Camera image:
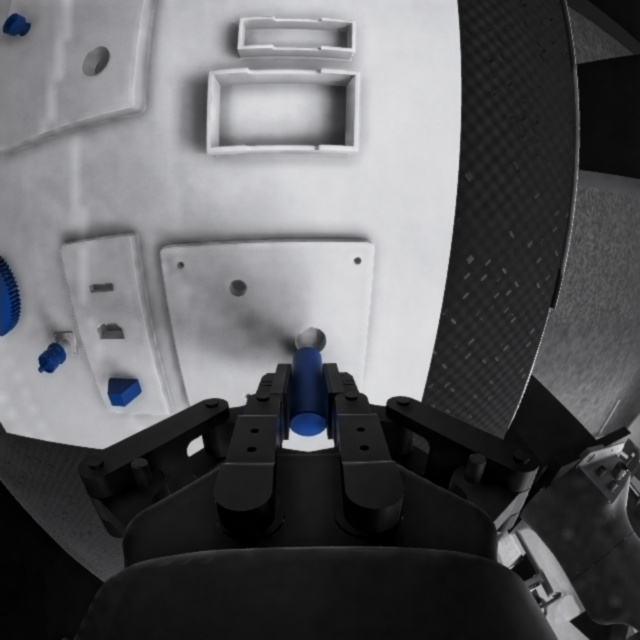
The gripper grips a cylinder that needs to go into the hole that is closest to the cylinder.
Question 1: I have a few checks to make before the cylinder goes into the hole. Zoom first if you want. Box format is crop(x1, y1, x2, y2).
crop(240, 280, 410, 450)
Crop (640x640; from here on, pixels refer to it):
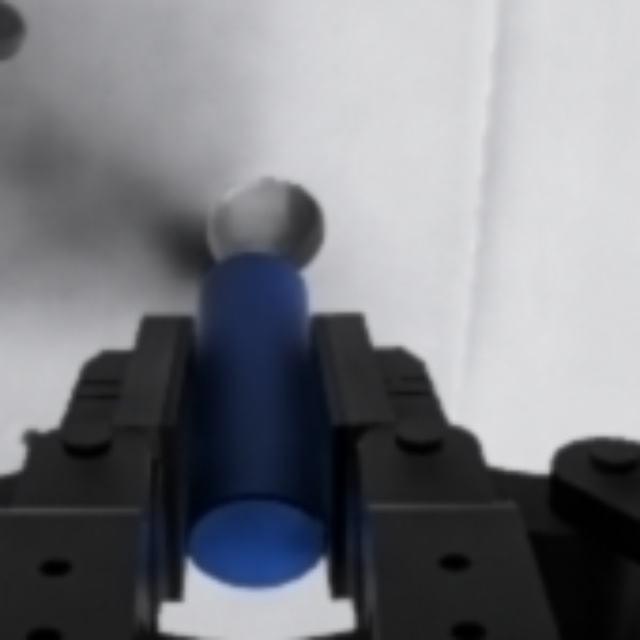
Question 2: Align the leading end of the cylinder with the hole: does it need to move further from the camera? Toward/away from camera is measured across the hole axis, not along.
No
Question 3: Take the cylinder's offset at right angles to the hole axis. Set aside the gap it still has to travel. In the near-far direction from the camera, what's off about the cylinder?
It's too far from the camera.
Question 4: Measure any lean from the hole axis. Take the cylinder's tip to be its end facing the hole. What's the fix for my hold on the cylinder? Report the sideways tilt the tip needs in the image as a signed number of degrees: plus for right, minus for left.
-5°
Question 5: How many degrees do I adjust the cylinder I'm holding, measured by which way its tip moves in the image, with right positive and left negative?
-5°
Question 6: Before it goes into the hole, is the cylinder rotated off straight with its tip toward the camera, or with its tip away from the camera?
It's rotated with its tip toward the camera.
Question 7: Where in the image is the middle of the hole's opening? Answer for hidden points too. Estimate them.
[266, 231]
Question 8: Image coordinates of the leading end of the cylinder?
[252, 296]
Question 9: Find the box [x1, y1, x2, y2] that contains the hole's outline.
[207, 179, 323, 281]
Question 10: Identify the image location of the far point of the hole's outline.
[274, 281]
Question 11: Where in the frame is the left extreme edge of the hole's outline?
[208, 241]
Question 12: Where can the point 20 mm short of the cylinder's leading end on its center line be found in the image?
[253, 384]
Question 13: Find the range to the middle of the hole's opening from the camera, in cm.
17.7 cm
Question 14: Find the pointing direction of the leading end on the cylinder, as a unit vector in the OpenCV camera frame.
[-0.04, -0.48, 0.88]
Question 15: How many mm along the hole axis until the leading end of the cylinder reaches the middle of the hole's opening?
6.3 mm
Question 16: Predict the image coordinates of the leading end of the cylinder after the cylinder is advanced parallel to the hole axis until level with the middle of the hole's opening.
[249, 274]
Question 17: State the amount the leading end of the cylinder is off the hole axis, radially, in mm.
7.6
